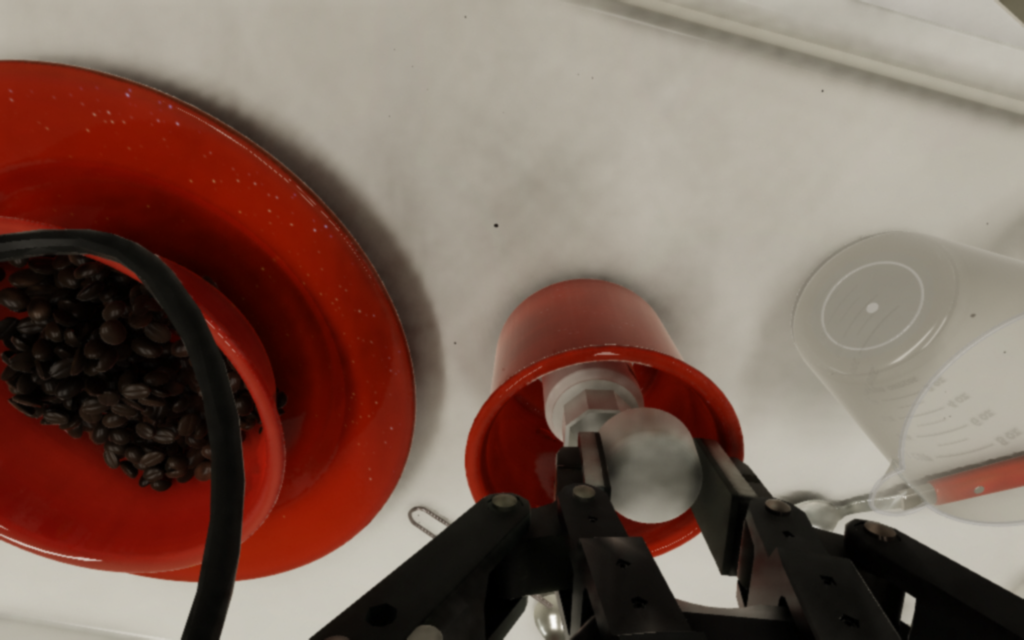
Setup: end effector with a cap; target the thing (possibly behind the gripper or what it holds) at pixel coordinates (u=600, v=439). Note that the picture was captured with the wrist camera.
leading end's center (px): [642, 454]
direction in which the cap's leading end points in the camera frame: [0.09, -0.25, 0.96]
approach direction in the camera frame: [0.03, -0.42, 0.91]
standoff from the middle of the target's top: 14.4 mm
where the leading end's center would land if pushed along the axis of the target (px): [634, 426]
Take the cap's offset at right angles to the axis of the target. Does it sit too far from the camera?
No.
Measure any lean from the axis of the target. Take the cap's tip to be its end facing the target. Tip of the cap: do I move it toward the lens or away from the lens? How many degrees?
Toward the lens, 11°
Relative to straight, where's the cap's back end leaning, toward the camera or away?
It's leaning toward the camera.
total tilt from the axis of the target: 11°
